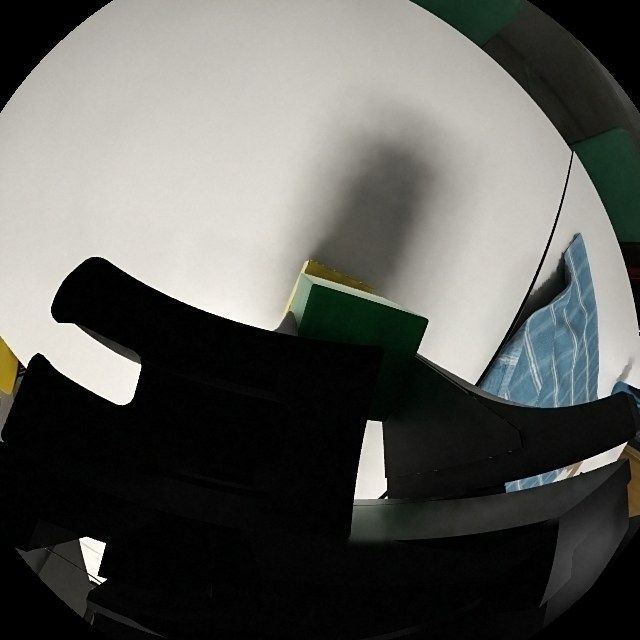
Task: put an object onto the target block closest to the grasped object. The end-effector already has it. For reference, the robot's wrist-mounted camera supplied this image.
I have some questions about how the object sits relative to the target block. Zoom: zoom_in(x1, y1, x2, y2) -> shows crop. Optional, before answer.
zoom_in(250, 220, 440, 410)
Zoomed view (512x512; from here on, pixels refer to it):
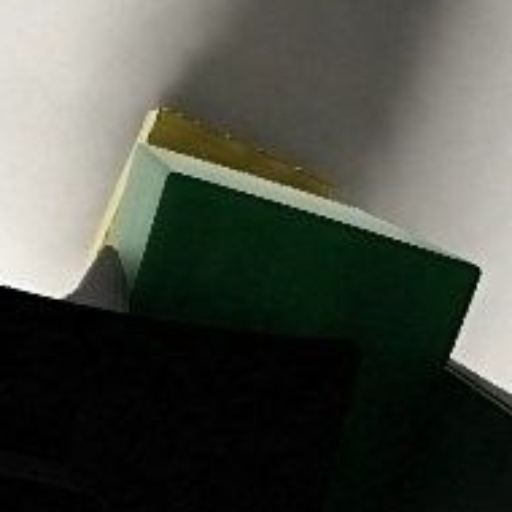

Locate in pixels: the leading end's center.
(218, 290)

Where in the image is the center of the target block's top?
(211, 236)

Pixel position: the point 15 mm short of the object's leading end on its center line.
(233, 313)

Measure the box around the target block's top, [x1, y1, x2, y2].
[81, 105, 337, 358]

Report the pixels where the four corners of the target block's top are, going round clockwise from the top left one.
(160, 105), (337, 186), (258, 358), (81, 289)

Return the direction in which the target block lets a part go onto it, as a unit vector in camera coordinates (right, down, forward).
[-0.12, -0.20, 0.97]

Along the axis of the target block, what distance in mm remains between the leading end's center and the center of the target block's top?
Can't tell exactly from nearly end-on: probably 26 to 45 mm. A look from the side would settle it.

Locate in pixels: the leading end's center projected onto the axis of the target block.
(235, 261)

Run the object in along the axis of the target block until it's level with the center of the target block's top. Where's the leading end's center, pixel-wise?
(197, 260)

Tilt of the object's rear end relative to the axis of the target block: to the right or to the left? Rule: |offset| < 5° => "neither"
neither

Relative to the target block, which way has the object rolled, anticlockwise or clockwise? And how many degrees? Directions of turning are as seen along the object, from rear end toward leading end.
7° anticlockwise

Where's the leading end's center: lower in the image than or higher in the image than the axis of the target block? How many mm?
6.1 mm lower

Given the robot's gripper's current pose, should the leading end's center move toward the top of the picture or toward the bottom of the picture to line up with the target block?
up
